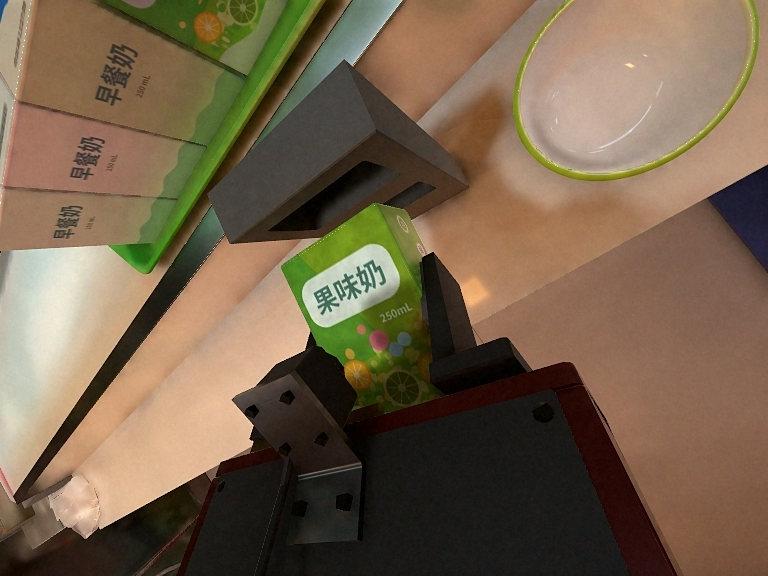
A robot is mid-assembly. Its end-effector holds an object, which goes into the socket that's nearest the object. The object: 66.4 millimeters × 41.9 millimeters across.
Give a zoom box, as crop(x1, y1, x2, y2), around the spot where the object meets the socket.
crop(90, 70, 450, 430)
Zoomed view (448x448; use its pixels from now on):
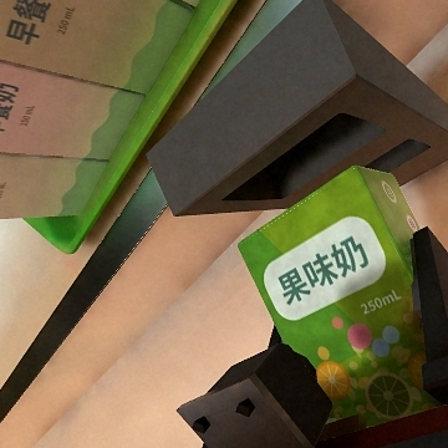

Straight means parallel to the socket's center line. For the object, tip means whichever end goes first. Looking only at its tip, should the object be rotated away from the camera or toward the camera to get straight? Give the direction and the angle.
Toward the camera, 2°

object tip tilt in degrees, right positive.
-2

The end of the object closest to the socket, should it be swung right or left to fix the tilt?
It should be swung right.

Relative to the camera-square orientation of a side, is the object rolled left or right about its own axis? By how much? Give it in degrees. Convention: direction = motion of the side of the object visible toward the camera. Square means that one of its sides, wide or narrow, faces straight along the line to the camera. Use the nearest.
left, 28 deg

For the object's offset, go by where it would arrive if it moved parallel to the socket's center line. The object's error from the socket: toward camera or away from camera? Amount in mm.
Away from camera, 4 mm.

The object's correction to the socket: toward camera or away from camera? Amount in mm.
Toward camera, 4 mm.
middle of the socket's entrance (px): (305, 164)
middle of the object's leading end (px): (316, 206)
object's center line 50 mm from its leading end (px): (365, 308)
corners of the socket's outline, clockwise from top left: (218, 201), (341, 110), (389, 129), (282, 199)
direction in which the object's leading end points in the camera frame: [-0.44, -0.90, 0.03]
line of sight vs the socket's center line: 72 deg
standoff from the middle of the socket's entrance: 17 mm
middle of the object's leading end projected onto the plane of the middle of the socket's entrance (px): (299, 171)
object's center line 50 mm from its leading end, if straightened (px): (363, 309)
